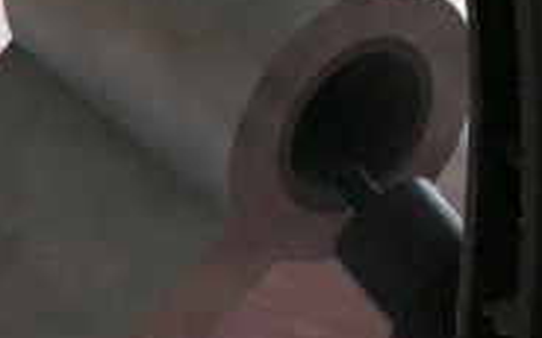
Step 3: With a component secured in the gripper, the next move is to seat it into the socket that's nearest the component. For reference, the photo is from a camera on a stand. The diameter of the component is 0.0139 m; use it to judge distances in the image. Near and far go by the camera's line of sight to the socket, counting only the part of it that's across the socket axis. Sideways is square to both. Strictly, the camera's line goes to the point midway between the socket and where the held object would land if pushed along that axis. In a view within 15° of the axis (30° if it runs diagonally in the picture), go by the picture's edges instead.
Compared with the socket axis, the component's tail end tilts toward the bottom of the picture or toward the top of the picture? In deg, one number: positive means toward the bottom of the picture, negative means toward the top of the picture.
12
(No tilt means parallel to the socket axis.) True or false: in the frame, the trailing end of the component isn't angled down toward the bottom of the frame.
False
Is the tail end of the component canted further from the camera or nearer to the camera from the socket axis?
Further
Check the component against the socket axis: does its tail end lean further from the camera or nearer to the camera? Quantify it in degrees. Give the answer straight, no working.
12° further
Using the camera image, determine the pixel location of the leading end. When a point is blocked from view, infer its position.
[338, 168]
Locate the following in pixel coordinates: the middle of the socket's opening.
[357, 126]
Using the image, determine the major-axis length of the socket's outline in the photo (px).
165
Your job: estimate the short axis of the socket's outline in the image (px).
107
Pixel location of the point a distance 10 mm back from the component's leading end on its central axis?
[399, 240]
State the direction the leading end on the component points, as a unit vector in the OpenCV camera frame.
[-0.60, -0.68, 0.43]
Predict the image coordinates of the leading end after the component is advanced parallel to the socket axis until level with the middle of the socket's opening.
[324, 158]
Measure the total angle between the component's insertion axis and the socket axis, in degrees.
16
